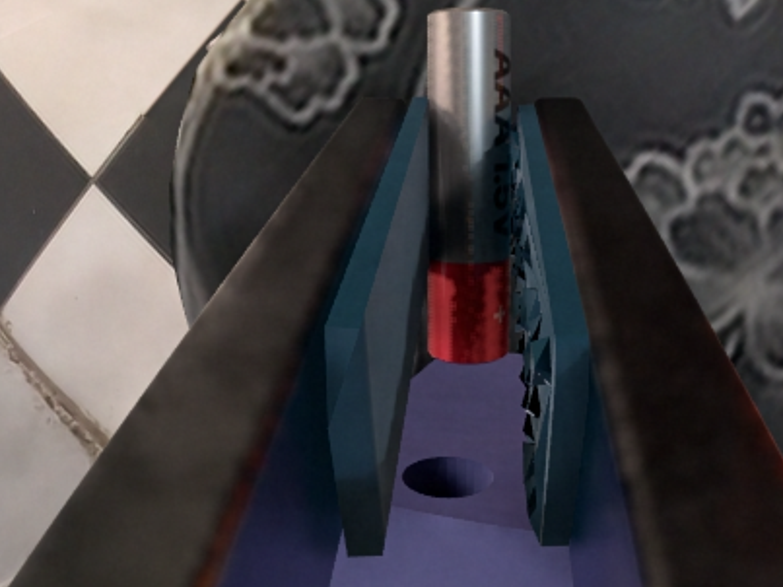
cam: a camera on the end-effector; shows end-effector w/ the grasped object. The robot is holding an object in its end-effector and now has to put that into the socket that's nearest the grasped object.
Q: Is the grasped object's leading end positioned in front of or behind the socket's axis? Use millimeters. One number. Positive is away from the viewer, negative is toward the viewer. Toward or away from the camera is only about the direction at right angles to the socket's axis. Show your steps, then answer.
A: Leading end at (468, 360), socket at (447, 476)
Gap along the axis ≈ 12.3 mm
Pushed straight in, it lands at (467, 445)
Its miss has a component of 31.5 px away from the viewer
Scale that way ≈ 3.5 px/mm
Offset = 31.5 / 3.5 = 9.0 mm
So: +9.0

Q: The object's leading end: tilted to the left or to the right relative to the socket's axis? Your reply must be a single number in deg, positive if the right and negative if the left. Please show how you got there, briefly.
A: Leading end at (468, 360)
30 mm back along its center line: (469, 126)
If it were straight, that would be at (471, 126)
The difference has a component of 2.8 px to the left
At about 8.14 px/mm, that's 2.8 / 8.14 = 0.3 mm
Its tail end leans asin(0.3 / 30) = 1° that way, so its leading end points to the right
So: +1

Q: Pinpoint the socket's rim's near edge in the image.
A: (446, 498)

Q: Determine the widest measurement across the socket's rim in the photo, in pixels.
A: 91 px

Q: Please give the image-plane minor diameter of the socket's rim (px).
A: 42 px
